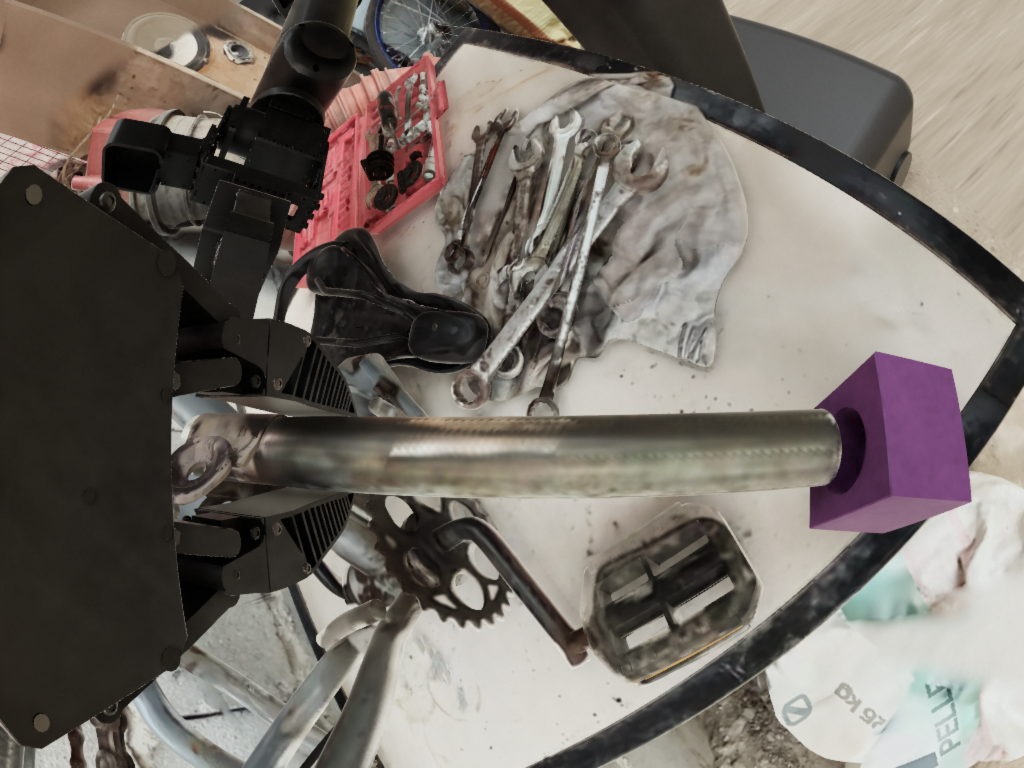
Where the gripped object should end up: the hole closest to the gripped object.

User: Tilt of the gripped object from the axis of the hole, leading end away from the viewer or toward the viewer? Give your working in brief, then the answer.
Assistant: If it were straight, the gripped object would be seen about 61° from end-on
It's seen about 59° from end-on
Its rear end leans 61 - 59 = 2° toward the viewer, so its leading end points away from the viewer
Answer: away

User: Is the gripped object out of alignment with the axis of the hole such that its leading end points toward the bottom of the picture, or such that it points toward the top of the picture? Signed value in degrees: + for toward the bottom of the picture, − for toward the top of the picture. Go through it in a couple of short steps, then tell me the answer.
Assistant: Leading end at (822, 447)
50 mm back along its center line: (695, 454)
If it were straight, that would be at (696, 429)
The difference has a component of 24.2 px toward the bottom of the picture
At about 2.98 px/mm, that's 24.2 / 2.98 = 8.1 mm
Its rear end leans asin(8.1 / 50) = 9° that way, so its leading end points toward the top of the picture
Answer: -9
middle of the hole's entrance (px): (842, 450)
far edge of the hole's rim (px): (822, 448)
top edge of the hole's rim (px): (847, 406)
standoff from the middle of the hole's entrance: 7.8 mm
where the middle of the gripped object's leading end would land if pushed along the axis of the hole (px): (839, 449)
